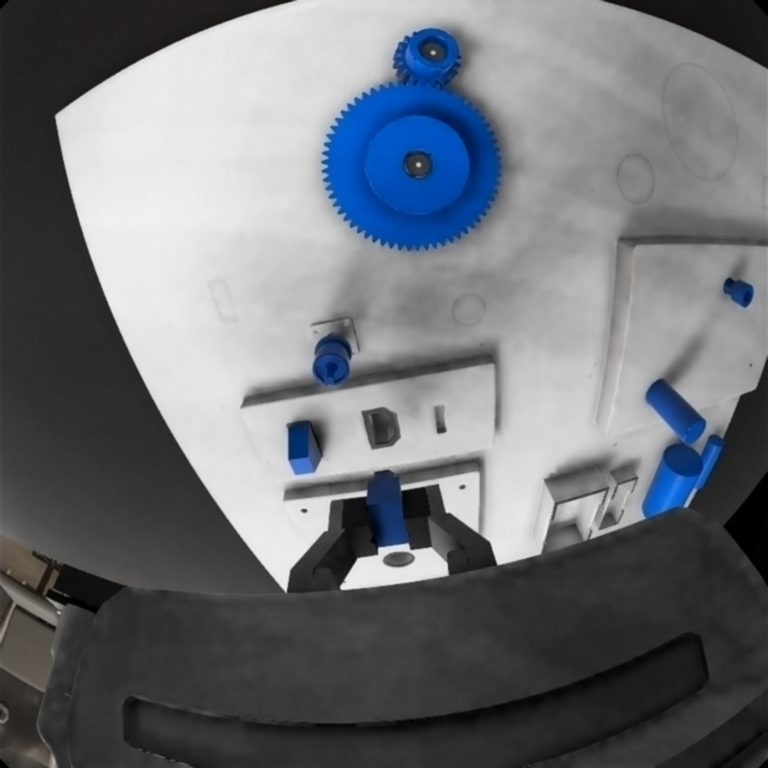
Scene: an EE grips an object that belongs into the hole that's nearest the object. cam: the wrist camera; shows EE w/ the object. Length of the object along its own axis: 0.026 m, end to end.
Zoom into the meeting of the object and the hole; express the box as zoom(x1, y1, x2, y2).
zoom(270, 310, 490, 530)
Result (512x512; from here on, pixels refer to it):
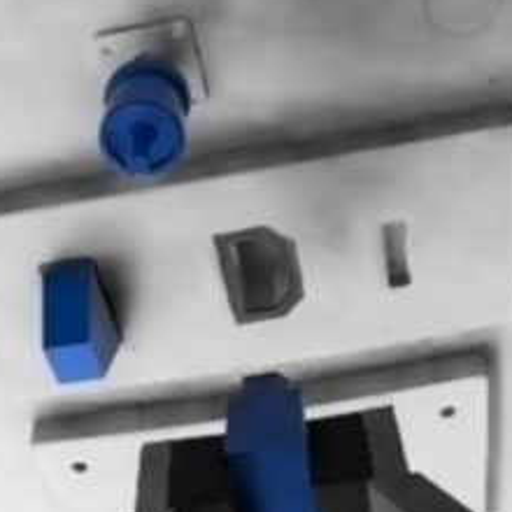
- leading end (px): (273, 410)
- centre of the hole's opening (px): (261, 276)
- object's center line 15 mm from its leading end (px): (275, 459)
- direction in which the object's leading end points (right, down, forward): [-0.02, -0.30, 0.95]
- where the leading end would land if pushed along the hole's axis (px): (264, 311)
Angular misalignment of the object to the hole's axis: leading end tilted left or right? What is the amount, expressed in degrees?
1° right
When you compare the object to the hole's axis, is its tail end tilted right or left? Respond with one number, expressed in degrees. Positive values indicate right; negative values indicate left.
-1
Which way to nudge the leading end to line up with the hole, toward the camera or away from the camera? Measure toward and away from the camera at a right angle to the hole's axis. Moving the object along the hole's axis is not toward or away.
toward
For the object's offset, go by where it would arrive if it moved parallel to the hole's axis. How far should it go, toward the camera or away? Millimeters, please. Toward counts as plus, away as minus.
+9 mm
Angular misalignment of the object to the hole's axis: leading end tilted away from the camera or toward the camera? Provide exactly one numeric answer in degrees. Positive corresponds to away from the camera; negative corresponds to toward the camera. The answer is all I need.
15
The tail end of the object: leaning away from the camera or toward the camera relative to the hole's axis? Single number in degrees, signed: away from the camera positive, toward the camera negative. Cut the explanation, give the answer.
-15
